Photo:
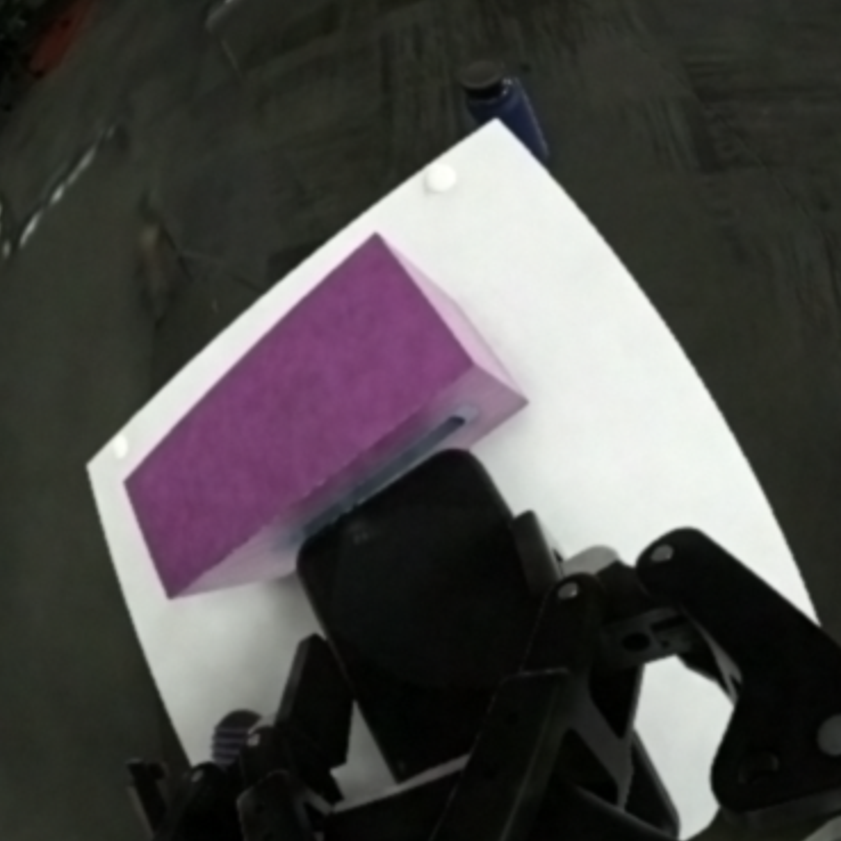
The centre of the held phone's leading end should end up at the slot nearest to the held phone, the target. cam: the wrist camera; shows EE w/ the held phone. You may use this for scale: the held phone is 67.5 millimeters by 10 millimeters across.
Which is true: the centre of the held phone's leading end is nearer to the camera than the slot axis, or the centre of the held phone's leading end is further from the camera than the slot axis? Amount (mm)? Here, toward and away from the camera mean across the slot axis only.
Can't tell exactly from this view: probably between 7.0 mm nearer and 4.0 mm further. I'd look again from closer, or from another side.
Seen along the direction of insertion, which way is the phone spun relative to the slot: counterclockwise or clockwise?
It's spun clockwise.
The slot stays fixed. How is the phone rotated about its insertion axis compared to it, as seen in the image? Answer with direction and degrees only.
clockwise 7 degrees
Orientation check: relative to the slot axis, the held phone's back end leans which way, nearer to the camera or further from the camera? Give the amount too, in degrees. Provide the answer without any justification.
Nearer, 6°
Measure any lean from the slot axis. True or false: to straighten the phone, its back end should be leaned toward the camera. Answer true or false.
false
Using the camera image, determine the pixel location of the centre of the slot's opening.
(368, 486)
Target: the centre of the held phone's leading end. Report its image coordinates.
(375, 498)
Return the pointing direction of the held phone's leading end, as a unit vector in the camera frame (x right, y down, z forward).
[-0.42, -0.79, 0.44]
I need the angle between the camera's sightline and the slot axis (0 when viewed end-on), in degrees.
75°
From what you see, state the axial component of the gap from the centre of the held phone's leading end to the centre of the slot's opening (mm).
3.9 mm
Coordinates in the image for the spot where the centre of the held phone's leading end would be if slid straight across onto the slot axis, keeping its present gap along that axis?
(374, 497)
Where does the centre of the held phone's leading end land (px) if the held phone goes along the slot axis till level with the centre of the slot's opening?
(369, 488)
